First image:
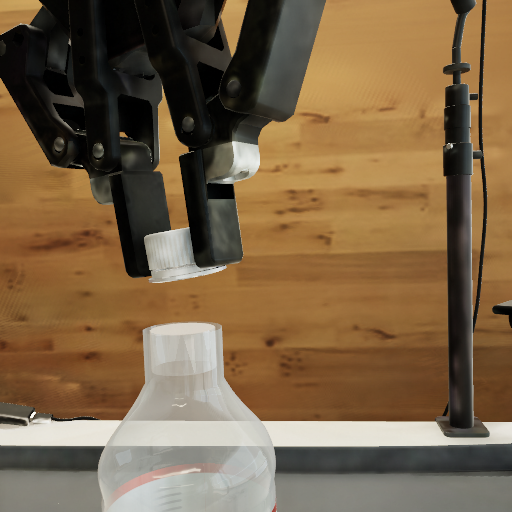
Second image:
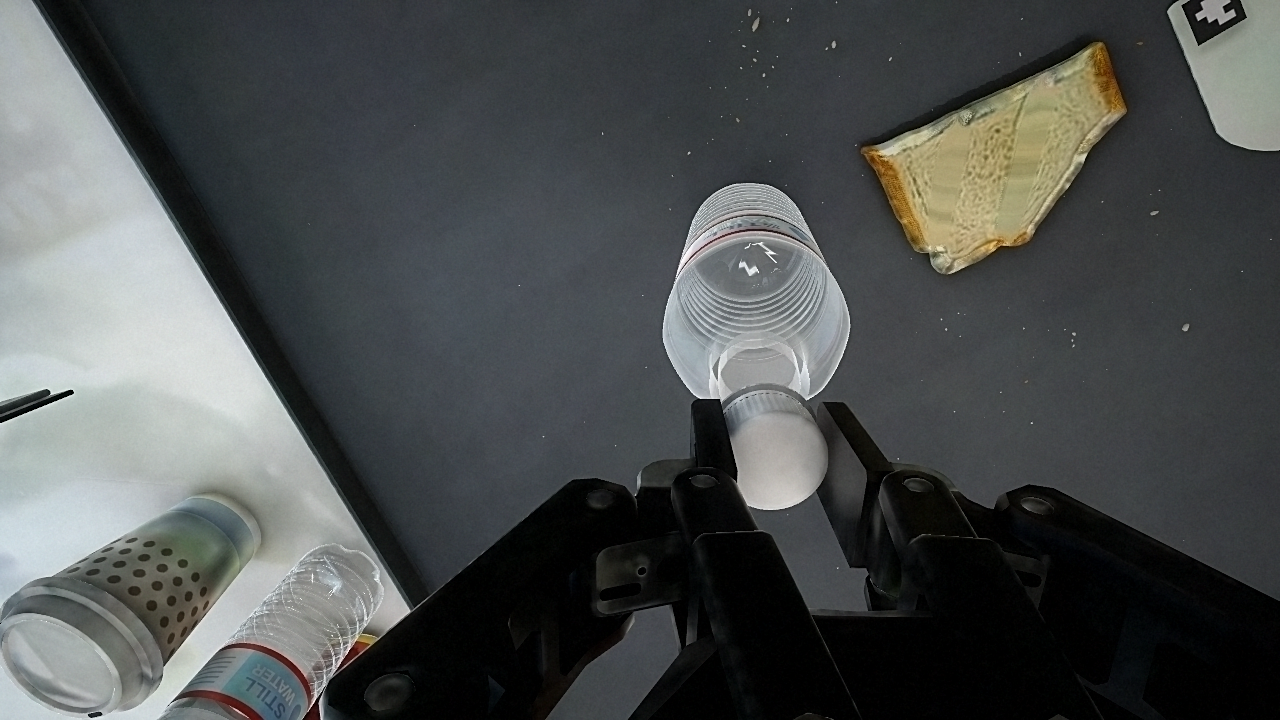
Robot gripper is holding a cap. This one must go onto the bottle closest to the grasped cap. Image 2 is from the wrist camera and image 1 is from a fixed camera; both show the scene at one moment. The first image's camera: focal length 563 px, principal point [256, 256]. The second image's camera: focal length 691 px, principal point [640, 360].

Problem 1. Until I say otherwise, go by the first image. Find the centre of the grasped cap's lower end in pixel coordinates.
[188, 276]
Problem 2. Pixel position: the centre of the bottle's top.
[182, 328]
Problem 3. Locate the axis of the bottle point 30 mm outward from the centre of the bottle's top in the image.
[178, 240]
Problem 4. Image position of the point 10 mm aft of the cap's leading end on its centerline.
[183, 247]
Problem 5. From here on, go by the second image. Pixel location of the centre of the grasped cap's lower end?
[762, 433]
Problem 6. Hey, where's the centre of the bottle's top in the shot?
[759, 385]
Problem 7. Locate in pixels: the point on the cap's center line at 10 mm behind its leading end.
[769, 450]
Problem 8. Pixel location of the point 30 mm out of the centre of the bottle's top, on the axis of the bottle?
[763, 437]
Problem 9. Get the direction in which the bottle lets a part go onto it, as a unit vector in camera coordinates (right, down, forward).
[0.12, -0.37, 0.92]
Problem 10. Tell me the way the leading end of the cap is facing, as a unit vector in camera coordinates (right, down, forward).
[0.00, -0.31, 0.95]
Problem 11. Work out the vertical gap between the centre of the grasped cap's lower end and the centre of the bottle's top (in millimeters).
17.4 mm
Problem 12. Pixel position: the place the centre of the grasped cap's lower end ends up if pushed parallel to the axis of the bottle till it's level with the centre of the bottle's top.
[759, 403]
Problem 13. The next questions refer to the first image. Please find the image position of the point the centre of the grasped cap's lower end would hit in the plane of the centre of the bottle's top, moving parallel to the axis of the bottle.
[190, 325]
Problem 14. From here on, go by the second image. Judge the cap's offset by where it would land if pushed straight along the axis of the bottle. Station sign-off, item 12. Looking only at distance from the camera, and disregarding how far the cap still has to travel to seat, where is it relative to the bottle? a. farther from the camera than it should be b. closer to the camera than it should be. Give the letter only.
a
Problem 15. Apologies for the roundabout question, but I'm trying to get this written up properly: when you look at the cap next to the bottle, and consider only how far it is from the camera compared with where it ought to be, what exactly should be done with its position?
Move it closer to the camera
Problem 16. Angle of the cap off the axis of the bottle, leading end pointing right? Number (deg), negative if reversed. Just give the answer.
-7
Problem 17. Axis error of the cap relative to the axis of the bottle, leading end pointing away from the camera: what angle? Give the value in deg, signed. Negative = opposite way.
+3
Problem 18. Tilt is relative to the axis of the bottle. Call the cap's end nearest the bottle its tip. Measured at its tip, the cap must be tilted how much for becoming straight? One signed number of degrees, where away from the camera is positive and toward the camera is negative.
-3°
